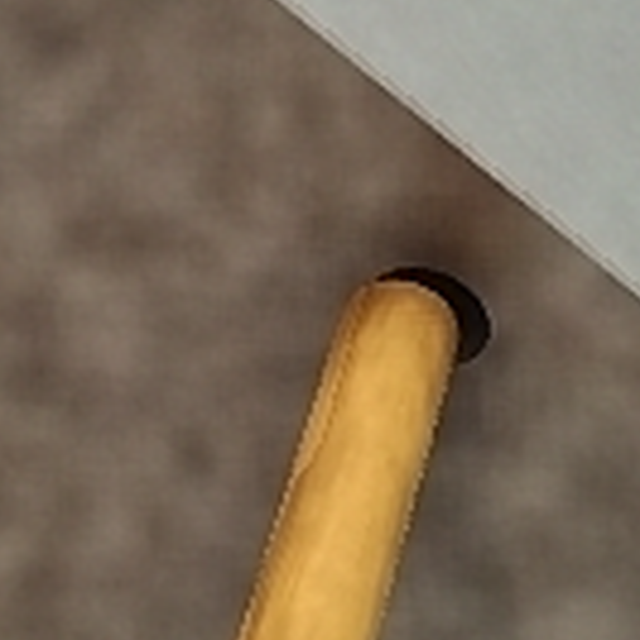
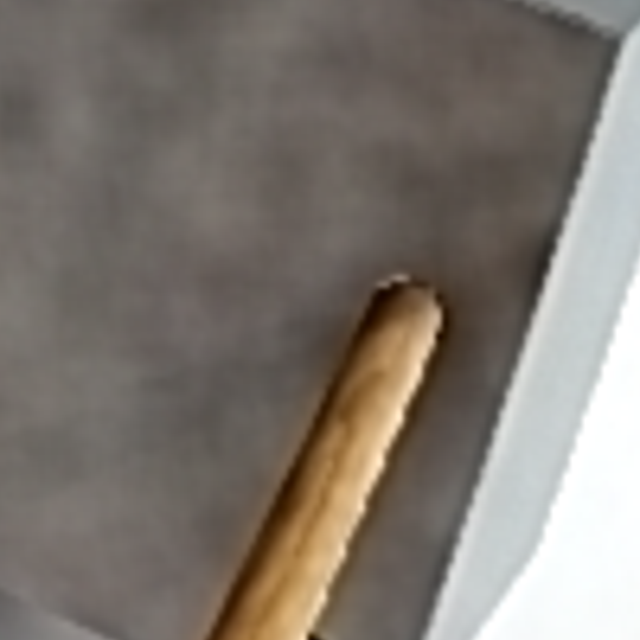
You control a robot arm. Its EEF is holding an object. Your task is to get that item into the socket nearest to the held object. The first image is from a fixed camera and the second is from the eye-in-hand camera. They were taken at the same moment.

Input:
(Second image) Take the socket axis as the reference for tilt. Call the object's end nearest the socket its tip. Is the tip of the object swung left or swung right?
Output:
It's swung left.
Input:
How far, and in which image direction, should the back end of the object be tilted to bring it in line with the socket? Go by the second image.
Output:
9° to the left
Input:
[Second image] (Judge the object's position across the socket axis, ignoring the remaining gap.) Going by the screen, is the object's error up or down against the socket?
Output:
The error is up on the screen.
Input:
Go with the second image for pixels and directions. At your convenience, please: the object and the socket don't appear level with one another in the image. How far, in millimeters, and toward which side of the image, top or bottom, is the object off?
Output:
Toward the top, 2 mm
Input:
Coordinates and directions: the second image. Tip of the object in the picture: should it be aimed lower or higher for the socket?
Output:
lower
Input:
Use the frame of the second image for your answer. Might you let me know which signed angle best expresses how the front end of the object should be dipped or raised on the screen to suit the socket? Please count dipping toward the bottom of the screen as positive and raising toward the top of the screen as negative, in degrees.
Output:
+4°
